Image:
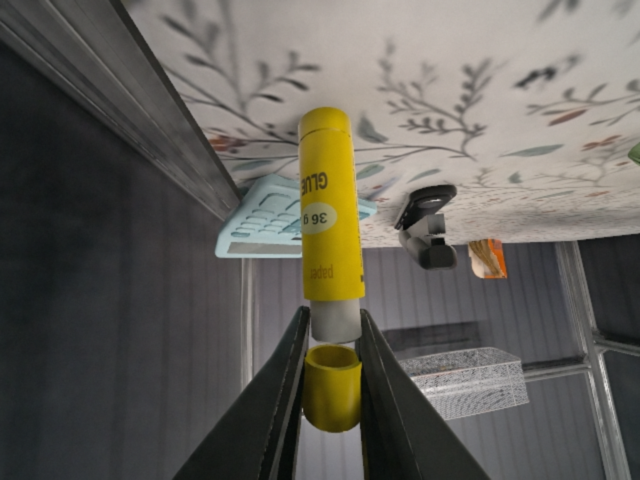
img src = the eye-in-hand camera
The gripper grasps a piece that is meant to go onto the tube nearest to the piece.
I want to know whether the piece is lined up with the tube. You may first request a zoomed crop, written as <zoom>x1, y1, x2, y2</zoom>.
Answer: <zoom>270, 280, 410, 420</zoom>
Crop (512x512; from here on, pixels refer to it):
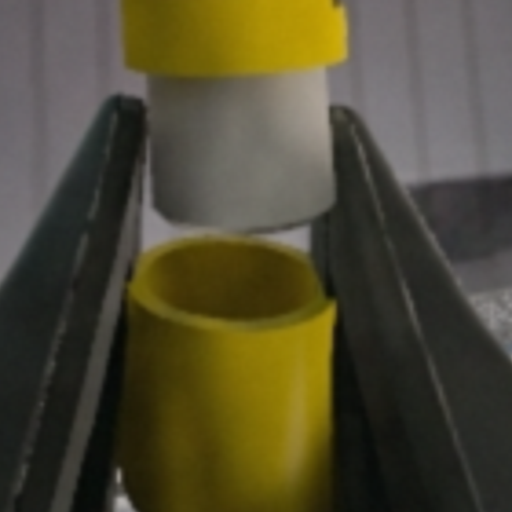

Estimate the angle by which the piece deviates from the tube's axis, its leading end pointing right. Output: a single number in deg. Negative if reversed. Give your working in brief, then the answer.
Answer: Leading end at (231, 276)
20 mm back along its center line: (229, 454)
If it were straight, that would be at (241, 458)
The difference has a component of 11.8 px left
At about 8.46 px/mm, that's 11.8 / 8.46 = 1.4 mm
Its tail end leans asin(1.4 / 20) = 4° that way, so its leading end points right
So: 4

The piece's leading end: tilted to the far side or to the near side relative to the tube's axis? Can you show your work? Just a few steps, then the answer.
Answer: Leading end at (231, 276)
20 mm back along its center line: (229, 454)
If it were straight, that would be at (241, 458)
The difference has a component of 3.7 px to the far side
At about 5.52 px/mm, that's 3.7 / 5.52 = 0.7 mm
Its tail end leans asin(0.7 / 20) = 2° that way, so its leading end points to the near side
So: near side

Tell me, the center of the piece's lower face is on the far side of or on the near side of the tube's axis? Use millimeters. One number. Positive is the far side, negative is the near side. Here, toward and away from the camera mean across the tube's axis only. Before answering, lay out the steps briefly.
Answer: Leading end at (231, 276), tube at (243, 206)
Gap along the axis ≈ 11.8 mm
Pushed straight on, it lands at (225, 174)
Its miss has a component of 32.4 px to the far side
Scale that way ≈ 2.58 px/mm
Offset = 32.4 / 2.58 = 12.6 mm
So: 12.6

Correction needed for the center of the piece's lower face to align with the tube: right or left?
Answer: right

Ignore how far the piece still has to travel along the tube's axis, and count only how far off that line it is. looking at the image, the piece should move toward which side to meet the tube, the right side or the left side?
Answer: the right side
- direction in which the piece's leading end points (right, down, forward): [0.02, -0.99, 0.11]
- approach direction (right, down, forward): [-0.05, -0.99, 0.15]
